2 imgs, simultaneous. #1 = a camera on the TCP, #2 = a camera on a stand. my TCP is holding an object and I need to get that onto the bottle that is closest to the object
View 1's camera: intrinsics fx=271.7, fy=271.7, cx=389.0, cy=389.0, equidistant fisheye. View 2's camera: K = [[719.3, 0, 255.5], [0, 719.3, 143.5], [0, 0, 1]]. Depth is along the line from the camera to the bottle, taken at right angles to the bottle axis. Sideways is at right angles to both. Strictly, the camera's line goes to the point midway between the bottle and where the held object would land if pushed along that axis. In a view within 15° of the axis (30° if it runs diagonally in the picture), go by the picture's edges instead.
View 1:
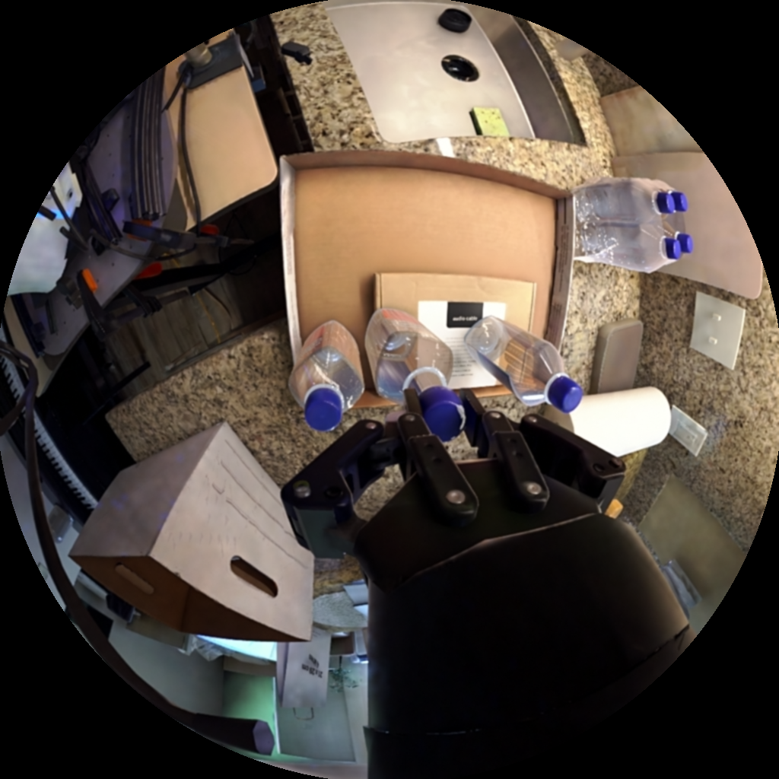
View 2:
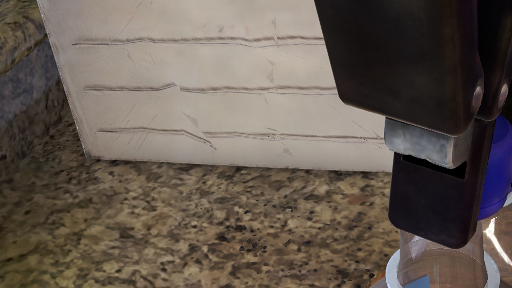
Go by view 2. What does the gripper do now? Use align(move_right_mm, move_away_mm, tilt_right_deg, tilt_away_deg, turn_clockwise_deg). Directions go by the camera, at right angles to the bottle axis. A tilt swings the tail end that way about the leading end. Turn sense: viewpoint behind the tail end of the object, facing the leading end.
align(-2.9, -0.2, -7, -4, 0)
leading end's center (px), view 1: x=436, y=406
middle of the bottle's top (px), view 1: x=432, y=400
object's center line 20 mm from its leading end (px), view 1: x=443, y=422
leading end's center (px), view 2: x=450, y=191
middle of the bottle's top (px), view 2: x=440, y=227
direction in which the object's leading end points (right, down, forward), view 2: [0.02, 0.86, 0.52]
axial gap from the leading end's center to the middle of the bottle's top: 13 mm
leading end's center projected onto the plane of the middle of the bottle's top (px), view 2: x=450, y=227
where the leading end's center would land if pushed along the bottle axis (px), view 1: x=430, y=397
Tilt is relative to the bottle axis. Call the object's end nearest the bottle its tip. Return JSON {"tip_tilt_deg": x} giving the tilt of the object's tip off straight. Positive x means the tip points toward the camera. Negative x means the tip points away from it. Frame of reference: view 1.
{"tip_tilt_deg": -8}
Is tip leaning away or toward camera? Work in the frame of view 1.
away
